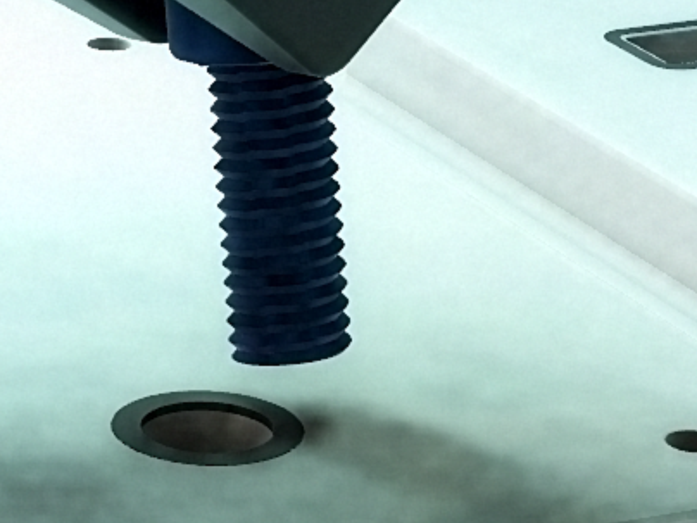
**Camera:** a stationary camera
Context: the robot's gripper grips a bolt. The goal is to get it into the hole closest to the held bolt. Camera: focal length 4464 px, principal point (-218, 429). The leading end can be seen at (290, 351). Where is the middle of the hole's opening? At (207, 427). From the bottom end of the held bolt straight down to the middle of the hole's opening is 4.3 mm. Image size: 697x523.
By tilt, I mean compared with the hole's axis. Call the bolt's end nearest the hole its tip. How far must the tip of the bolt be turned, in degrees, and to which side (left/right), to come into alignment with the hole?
7 degrees, left
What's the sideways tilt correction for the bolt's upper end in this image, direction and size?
Right, 7°
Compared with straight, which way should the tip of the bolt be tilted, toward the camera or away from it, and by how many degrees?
Away from the camera, 8°
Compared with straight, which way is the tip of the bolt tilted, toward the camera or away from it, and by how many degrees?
Toward the camera, 8°
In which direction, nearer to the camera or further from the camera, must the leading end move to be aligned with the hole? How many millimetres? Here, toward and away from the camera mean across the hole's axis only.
Nearer, 3.6 mm
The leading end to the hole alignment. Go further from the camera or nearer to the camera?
Nearer
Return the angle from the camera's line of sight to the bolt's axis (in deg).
77°
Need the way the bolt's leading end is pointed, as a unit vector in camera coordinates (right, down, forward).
[0.10, 0.97, 0.24]
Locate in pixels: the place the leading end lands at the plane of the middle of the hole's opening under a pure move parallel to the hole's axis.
(287, 410)
